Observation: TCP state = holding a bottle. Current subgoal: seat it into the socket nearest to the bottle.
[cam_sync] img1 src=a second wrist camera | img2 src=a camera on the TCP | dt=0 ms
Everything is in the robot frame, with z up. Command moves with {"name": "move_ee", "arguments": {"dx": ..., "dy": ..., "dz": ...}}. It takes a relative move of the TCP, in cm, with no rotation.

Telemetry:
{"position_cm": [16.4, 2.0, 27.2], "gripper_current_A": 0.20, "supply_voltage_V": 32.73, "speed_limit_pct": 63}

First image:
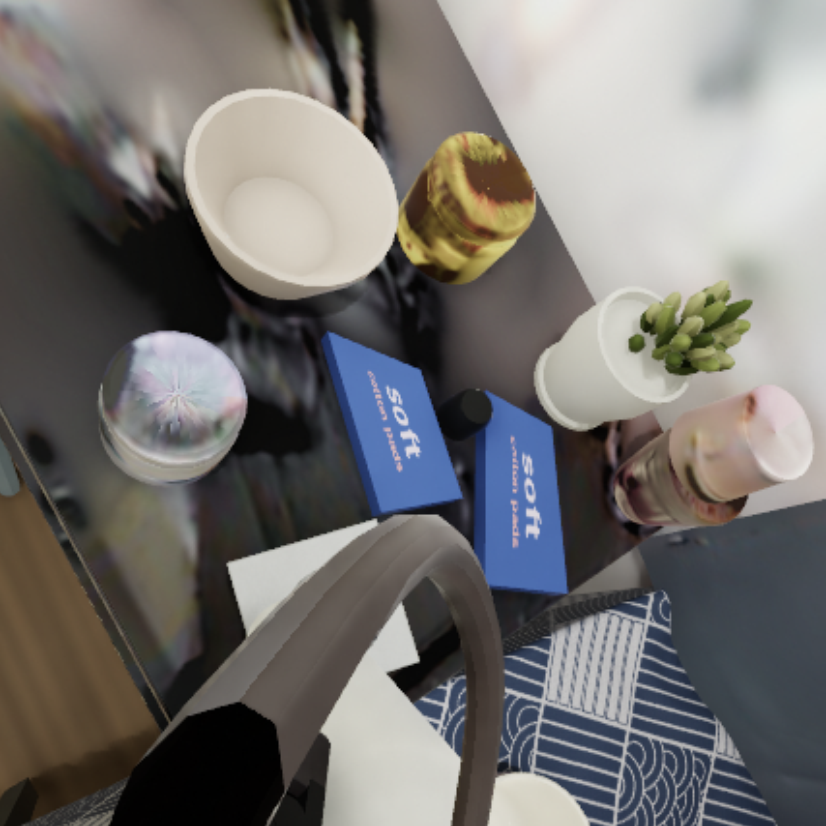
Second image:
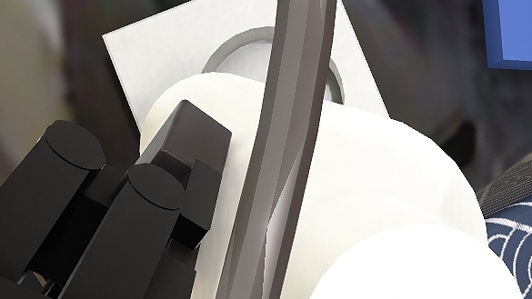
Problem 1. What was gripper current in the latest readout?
0.20 A
